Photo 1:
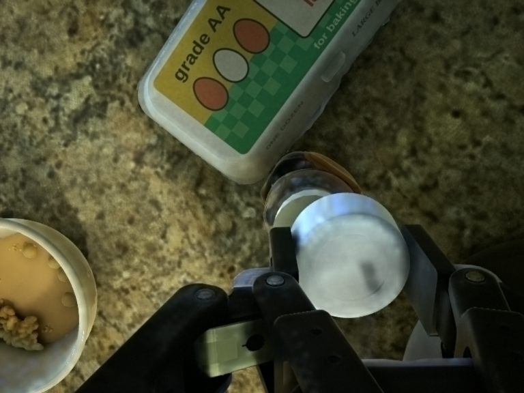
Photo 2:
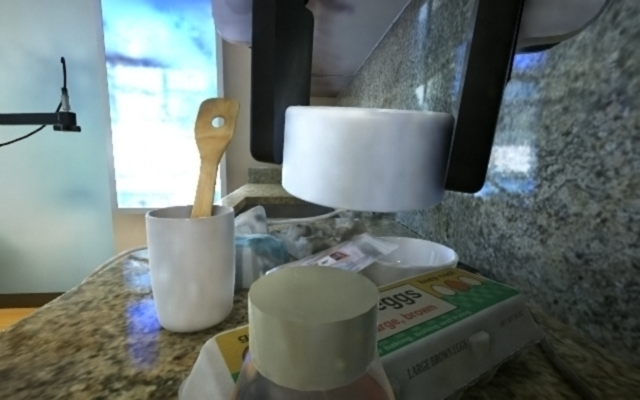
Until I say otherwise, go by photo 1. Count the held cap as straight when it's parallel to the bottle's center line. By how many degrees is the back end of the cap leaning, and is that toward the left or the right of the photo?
5.1°, toward the right.

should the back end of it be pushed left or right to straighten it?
left

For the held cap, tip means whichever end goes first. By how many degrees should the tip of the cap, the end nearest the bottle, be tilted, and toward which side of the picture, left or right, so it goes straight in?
5.1° to the right

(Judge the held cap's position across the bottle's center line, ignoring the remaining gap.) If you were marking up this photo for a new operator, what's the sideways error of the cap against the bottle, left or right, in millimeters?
Right, 12 mm

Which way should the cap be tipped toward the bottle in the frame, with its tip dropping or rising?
dropping

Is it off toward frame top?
Yes

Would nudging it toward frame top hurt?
Yes
